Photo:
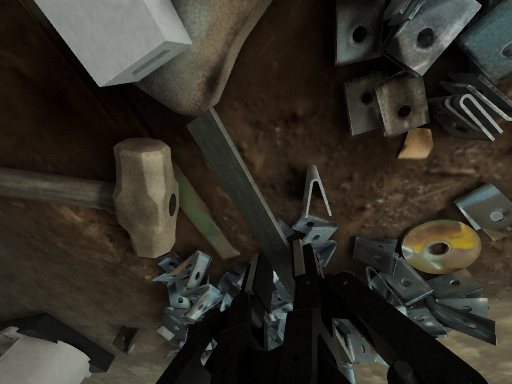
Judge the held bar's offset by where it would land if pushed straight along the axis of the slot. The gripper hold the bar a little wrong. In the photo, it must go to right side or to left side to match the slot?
Left side
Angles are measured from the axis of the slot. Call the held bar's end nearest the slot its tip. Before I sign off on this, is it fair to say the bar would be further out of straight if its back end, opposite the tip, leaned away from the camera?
No
